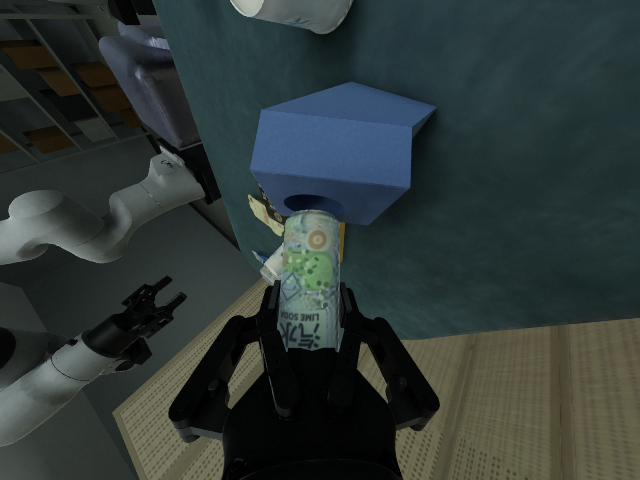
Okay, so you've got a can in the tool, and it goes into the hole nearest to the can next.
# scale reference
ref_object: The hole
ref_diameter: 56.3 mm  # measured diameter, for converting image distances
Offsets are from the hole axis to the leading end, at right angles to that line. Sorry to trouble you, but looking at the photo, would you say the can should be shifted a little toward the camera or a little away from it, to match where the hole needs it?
toward
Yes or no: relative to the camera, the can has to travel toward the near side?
Yes
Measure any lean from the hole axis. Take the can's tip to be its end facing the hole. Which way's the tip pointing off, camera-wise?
Away from the camera.
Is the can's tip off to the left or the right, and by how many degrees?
The left, 4°
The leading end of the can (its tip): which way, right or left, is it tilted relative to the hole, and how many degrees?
Left, 4°
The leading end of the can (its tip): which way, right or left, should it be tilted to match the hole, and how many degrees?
Right, 4°
